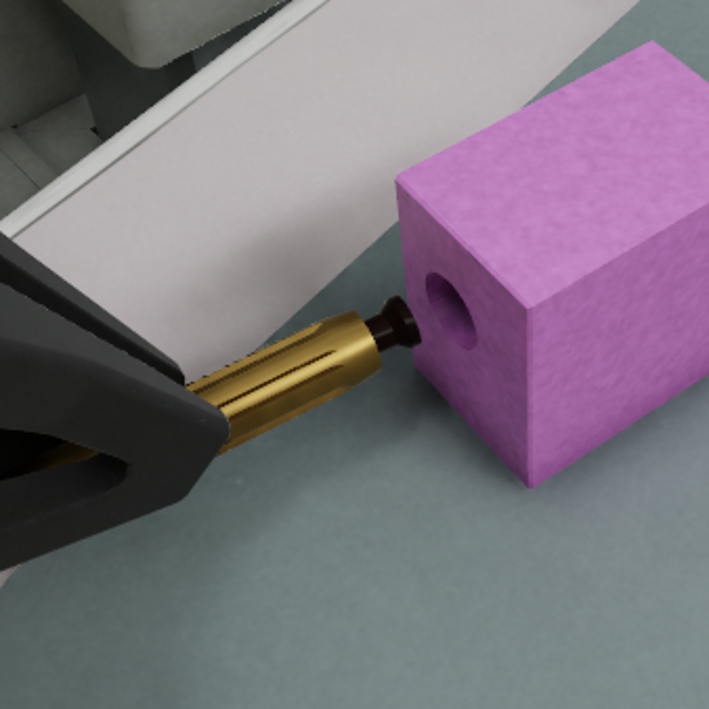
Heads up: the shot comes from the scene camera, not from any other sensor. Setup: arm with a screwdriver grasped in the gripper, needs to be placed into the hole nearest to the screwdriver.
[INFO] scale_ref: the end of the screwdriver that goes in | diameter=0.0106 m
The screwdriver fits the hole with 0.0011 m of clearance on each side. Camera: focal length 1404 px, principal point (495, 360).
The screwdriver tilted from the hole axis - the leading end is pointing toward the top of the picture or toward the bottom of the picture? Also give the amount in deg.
4 degrees down
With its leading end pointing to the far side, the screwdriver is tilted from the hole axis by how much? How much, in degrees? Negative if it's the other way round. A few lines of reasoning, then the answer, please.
If it were straight, the screwdriver would be seen about 71° from end-on
It's seen about 77° from end-on
Its rear end leans 77 - 71 = 6° to the far side, so its leading end points to the near side
Answer: -6
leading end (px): (409, 318)
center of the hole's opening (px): (450, 311)
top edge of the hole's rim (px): (428, 272)
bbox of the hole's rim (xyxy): [425, 271, 477, 350]
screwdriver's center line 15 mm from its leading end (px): (315, 364)
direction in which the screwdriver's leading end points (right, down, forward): [0.86, -0.44, 0.27]
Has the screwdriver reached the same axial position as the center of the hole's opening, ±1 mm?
no
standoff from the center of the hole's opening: 6.1 mm
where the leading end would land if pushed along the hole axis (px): (444, 298)
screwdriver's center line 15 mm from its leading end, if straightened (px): (320, 369)
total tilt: 7 degrees
